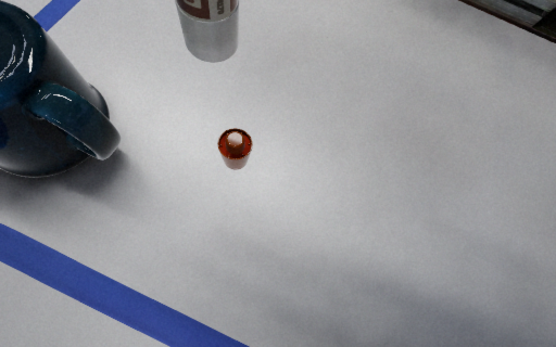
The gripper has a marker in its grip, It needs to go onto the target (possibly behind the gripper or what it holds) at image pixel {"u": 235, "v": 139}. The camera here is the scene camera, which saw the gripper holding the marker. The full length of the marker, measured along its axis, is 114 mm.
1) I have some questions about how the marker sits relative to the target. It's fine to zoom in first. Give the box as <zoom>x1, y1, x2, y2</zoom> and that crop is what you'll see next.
<zoom>70, 0, 290, 220</zoom>
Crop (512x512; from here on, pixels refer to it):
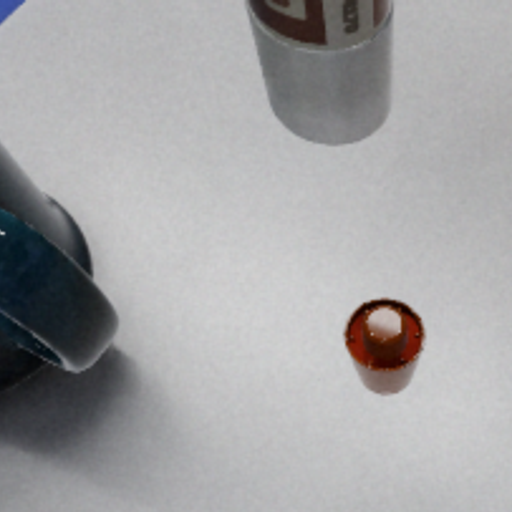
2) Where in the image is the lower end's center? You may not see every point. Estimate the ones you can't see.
[331, 95]
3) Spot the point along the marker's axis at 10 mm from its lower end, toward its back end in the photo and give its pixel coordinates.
[325, 38]
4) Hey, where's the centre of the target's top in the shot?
[384, 323]
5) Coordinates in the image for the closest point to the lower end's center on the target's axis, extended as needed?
[378, 149]
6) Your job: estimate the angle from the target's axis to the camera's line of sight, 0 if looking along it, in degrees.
26°
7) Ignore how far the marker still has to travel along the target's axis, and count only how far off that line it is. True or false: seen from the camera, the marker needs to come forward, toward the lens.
True
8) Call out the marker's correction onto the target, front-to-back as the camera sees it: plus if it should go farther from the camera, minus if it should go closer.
-9.8 mm
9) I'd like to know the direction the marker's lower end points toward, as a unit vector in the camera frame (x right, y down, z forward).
[-0.14, 0.29, 0.95]
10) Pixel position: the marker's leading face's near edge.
[335, 146]
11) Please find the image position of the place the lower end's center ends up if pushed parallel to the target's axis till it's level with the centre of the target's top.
[354, 286]
